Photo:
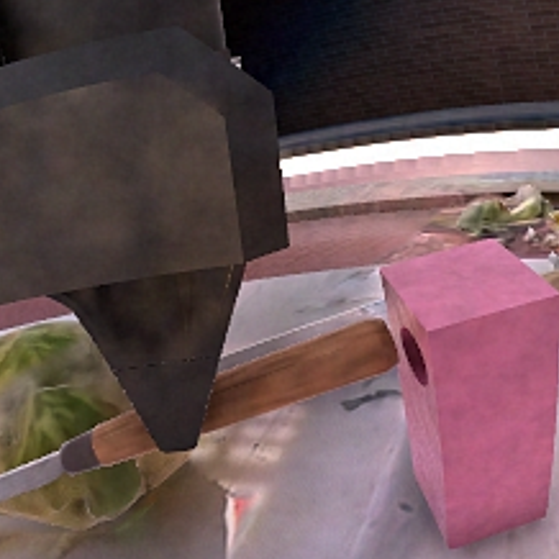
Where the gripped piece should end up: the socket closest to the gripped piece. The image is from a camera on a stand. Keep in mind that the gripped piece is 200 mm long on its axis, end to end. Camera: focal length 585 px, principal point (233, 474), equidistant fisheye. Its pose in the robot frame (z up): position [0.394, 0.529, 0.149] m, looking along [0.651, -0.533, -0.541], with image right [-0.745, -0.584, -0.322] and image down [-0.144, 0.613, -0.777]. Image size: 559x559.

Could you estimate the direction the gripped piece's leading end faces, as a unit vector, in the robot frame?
[-0.76, -0.65, 0.05]
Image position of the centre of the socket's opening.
(413, 356)
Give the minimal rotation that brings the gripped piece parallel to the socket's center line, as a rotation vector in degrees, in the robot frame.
[2, -2, 1]
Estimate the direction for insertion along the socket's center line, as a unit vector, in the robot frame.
[-0.75, -0.66, 0.00]
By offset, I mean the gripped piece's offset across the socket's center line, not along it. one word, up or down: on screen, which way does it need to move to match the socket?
down
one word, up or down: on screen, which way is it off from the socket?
up
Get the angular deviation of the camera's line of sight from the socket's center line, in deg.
78
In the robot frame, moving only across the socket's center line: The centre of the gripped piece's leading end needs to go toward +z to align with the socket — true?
no
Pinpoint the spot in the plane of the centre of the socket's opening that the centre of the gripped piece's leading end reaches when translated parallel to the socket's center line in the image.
(400, 337)
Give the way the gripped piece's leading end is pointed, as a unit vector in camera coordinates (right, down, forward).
[0.93, -0.32, -0.18]
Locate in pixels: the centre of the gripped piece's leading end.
(392, 339)
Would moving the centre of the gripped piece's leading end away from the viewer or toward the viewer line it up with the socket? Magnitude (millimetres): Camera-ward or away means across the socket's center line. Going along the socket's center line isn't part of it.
Can't tell exactly from this view: probably between 18.0 mm toward and 3.0 mm toward. A closer look or another angle would help.
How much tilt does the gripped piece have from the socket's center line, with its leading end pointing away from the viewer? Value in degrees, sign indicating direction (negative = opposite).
-2
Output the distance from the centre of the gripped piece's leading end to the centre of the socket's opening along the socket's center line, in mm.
2.5
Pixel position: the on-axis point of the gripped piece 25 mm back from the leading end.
(314, 366)
